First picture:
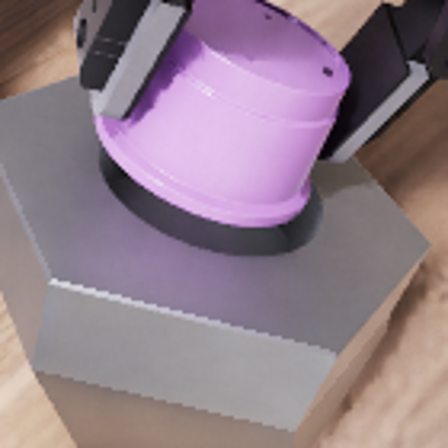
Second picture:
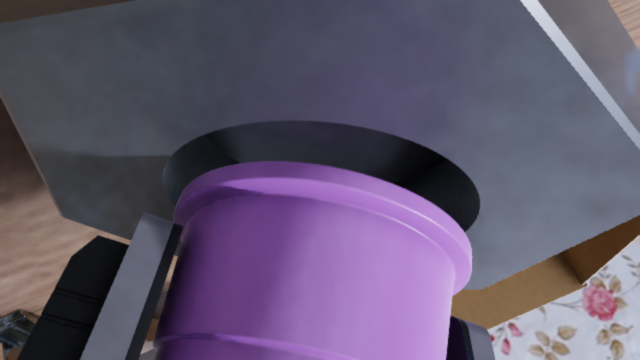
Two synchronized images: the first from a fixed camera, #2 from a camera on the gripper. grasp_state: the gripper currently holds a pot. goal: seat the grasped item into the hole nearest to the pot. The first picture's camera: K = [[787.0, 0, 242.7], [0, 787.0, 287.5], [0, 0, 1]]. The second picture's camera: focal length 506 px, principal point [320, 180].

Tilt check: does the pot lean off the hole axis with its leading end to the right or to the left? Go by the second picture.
right

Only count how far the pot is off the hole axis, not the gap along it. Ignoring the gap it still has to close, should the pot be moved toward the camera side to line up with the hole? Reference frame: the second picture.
Yes

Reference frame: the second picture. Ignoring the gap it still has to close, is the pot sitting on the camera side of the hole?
No

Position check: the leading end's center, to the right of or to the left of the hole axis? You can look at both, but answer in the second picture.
right

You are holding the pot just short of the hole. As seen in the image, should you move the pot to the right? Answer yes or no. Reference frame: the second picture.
No

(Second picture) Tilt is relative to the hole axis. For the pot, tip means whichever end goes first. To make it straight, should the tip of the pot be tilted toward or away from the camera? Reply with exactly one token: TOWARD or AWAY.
TOWARD

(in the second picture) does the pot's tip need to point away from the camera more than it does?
no
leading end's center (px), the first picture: [204, 151]
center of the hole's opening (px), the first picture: [214, 179]
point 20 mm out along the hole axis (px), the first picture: [238, 112]
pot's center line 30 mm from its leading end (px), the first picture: [253, 48]
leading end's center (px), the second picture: [321, 243]
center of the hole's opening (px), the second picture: [319, 209]
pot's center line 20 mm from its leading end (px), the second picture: [301, 344]
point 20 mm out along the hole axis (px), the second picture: [309, 311]
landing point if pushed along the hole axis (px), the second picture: [323, 220]
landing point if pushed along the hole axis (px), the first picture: [199, 167]

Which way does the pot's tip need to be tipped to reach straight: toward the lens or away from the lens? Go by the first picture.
Away from the lens, by 2°.

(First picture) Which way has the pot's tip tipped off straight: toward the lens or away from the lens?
Toward the lens, by 2°.
